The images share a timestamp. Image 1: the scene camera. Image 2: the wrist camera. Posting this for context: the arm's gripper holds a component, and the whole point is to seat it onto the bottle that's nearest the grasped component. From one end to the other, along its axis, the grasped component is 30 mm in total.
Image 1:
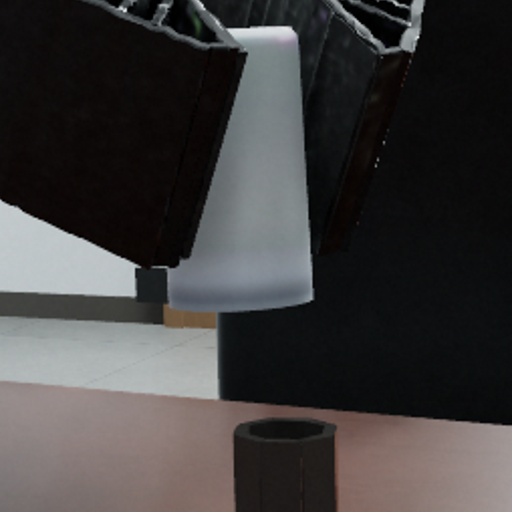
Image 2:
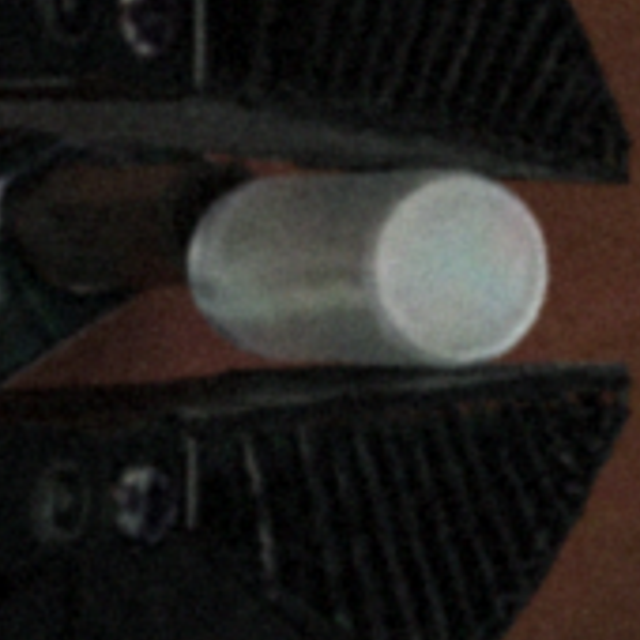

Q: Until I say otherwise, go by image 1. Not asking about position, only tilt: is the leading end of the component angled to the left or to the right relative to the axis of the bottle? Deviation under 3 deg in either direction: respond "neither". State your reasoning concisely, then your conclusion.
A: Leading end at [240, 301]
20 mm back along its center line: [230, 123]
If it were straight, that would be at [235, 123]
The difference has a component of 5.2 px to the left
At about 9.06 px/mm, that's 5.2 / 9.06 = 0.6 mm
Its rear end leans asin(0.6 / 20) = 2° that way, so its leading end points to the right
Answer: neither

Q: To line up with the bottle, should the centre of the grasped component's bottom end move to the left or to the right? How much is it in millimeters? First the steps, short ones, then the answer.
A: Leading end at [240, 301], bottle at [284, 429]
Gap along the axis ≈ 15.0 mm
Pushed straight on, it lands at [244, 431]
Its miss has a component of 40.6 px to the left
Scale that way ≈ 8.81 px/mm
Offset = 40.6 / 8.81 = 4.6 mm
Answer: 4.6 mm right
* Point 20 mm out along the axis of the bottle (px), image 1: [280, 255]
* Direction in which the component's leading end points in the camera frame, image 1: [0.07, 0.99, 0.11]
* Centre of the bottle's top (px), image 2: [220, 223]
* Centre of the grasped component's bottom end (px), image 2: [283, 268]
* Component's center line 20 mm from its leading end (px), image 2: [399, 268]
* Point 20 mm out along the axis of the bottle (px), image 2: [336, 220]
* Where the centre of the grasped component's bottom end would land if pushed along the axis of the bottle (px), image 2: [198, 268]
